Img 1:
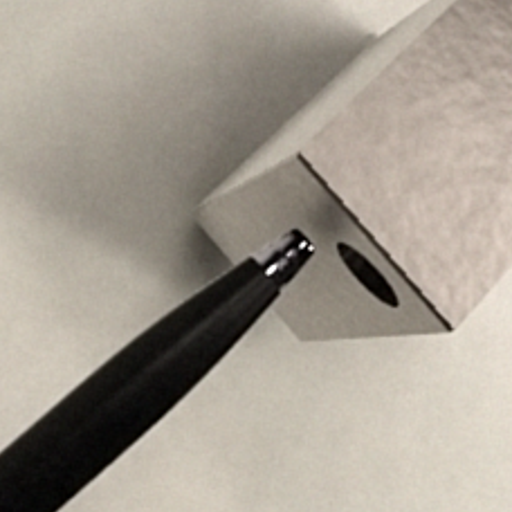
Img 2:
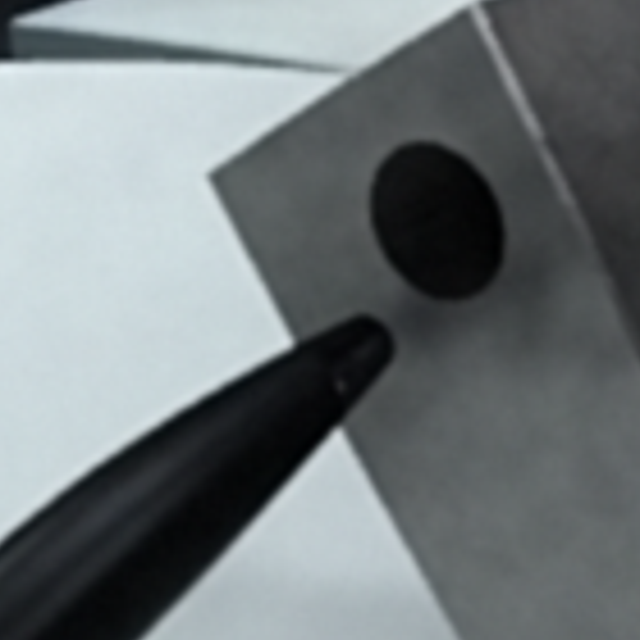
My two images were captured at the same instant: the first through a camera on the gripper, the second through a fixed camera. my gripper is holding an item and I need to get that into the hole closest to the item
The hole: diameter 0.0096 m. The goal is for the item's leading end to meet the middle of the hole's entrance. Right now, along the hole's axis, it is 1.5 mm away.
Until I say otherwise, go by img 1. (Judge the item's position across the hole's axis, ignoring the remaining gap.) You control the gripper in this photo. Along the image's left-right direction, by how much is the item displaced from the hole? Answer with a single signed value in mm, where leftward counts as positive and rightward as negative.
+7.7 mm
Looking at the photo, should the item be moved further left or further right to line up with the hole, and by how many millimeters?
Further right, 7.7 mm
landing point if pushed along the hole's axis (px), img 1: [315, 230]
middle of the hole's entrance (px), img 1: [367, 274]
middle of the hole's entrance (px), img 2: [435, 222]
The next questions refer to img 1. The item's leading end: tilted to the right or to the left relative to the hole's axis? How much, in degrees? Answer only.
4 deg right
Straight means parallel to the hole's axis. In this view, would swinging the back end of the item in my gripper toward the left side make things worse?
Yes
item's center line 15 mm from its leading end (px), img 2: [197, 481]
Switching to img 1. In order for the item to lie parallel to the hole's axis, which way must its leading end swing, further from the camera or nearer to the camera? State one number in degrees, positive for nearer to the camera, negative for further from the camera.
-5
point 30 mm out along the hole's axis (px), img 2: [6, 477]
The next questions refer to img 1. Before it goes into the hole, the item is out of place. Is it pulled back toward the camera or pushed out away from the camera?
Pushed out
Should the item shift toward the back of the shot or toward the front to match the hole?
Toward the front
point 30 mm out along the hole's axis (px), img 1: [166, 486]
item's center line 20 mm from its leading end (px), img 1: [166, 360]
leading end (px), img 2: [374, 338]
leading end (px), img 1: [306, 239]
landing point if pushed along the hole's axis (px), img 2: [390, 328]
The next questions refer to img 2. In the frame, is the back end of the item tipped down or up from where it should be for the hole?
down
